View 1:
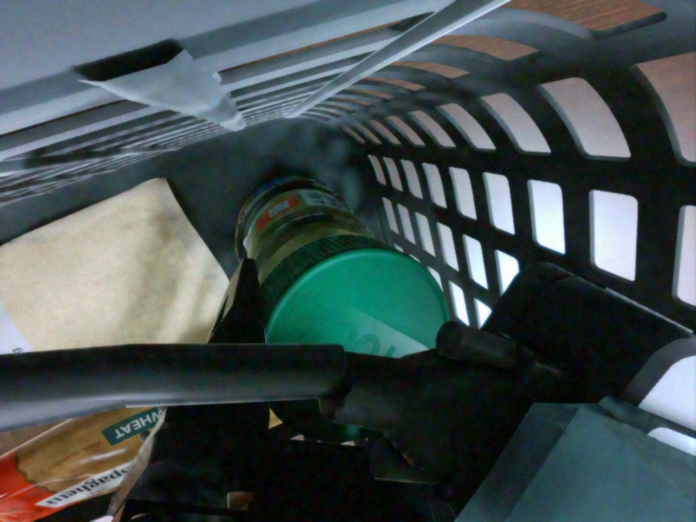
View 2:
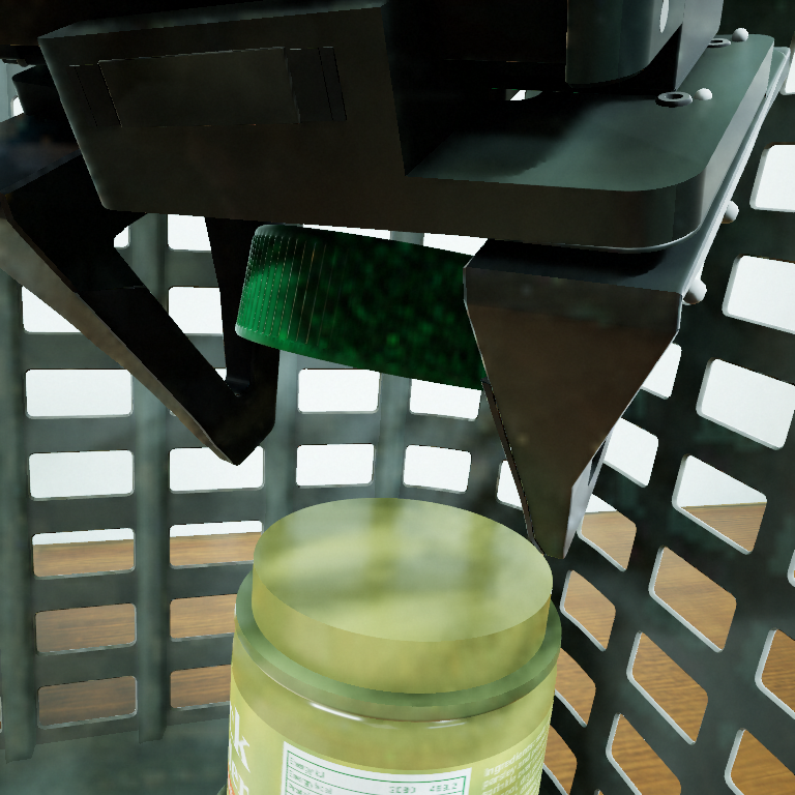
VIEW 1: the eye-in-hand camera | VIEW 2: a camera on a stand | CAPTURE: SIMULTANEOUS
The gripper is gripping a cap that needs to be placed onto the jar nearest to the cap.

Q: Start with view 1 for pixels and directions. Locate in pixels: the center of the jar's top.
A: (326, 291)
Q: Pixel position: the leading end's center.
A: (341, 326)
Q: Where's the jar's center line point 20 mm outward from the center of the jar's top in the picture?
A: (335, 313)
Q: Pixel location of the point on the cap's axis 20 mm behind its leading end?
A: (363, 350)
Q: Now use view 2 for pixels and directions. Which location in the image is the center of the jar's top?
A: (403, 555)
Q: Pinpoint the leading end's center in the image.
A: (409, 362)
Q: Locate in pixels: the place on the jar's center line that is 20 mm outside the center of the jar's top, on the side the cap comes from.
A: (411, 461)
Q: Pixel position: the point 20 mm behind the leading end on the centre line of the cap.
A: (429, 259)
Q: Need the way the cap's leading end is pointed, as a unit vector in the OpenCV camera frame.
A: [-0.18, 0.98, 0.12]
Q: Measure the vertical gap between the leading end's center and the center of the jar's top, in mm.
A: 38.5 mm
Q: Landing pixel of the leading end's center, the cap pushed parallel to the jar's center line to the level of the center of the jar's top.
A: (395, 543)
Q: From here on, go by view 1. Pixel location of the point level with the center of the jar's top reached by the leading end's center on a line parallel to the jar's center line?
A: (322, 282)
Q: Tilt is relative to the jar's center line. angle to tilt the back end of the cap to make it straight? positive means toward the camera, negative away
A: -6°
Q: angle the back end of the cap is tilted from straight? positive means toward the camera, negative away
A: +6°
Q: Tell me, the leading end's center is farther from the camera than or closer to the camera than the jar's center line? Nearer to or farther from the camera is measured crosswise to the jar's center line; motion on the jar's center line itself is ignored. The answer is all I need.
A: Closer
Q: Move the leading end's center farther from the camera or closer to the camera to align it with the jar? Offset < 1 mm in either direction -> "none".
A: Farther
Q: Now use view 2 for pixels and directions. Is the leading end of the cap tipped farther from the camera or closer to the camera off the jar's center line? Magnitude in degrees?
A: Closer, 9°
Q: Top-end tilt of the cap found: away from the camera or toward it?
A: The top end is tilted 9° away from the camera.
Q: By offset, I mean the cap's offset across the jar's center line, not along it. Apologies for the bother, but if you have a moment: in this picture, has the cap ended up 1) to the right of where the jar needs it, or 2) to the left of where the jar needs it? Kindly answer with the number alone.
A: 2
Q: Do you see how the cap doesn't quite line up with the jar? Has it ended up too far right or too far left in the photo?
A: It's ended up too far left.
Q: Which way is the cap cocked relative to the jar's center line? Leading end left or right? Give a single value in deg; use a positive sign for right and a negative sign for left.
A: -6
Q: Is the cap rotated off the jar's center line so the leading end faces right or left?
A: Left
